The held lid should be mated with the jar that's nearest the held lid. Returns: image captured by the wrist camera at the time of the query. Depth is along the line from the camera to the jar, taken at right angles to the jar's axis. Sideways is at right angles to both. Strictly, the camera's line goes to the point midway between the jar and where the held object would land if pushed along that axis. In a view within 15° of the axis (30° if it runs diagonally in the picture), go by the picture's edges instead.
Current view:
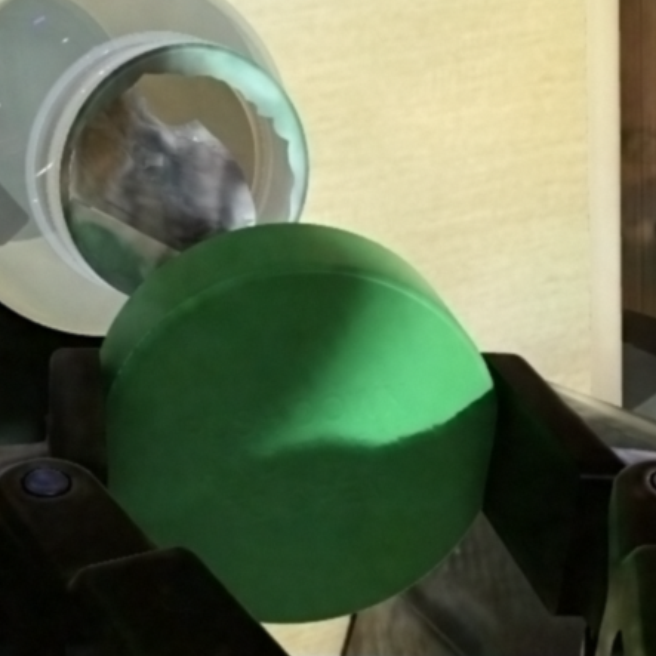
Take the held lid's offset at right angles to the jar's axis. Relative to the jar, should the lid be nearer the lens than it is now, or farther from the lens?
Nearer
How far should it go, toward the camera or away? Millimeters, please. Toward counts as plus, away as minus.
+19.1 mm
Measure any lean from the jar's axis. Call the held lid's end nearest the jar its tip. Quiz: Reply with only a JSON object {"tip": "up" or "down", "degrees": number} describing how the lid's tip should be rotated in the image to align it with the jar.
{"tip": "down", "degrees": 14}
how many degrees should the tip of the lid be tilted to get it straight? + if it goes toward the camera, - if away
+12°
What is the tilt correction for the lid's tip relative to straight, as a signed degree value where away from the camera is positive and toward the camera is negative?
-12°
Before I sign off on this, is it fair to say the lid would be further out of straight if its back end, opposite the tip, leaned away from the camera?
No
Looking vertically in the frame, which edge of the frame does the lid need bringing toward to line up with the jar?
The top edge
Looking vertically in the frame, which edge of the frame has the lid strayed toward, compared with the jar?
The bottom edge
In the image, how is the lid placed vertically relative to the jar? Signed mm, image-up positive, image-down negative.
-25.7 mm
